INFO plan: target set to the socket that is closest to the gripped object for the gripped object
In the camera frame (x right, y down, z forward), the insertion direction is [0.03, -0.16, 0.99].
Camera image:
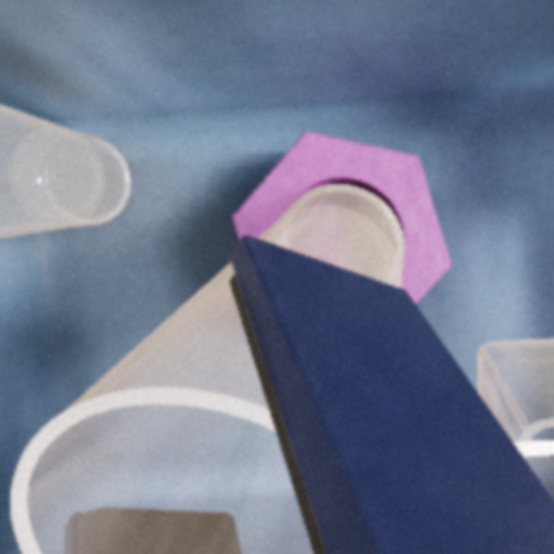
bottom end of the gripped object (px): [342, 244]
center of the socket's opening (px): [341, 241]
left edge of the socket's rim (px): [278, 241]
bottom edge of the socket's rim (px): [342, 304]
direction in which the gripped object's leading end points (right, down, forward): [0.11, -0.43, 0.89]
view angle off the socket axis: 6°

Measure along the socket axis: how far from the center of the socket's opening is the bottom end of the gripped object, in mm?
Unclear when looking along the axis: roughly 0 to 10 mm. A look from the side would help.
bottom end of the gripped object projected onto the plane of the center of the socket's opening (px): [344, 243]
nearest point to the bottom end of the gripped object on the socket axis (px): [339, 243]

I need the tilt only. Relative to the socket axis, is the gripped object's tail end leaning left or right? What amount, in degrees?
left, 5°

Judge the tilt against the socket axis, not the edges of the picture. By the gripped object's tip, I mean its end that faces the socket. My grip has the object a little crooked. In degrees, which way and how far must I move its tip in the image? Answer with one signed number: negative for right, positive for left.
5°

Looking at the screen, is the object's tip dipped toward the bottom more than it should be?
No
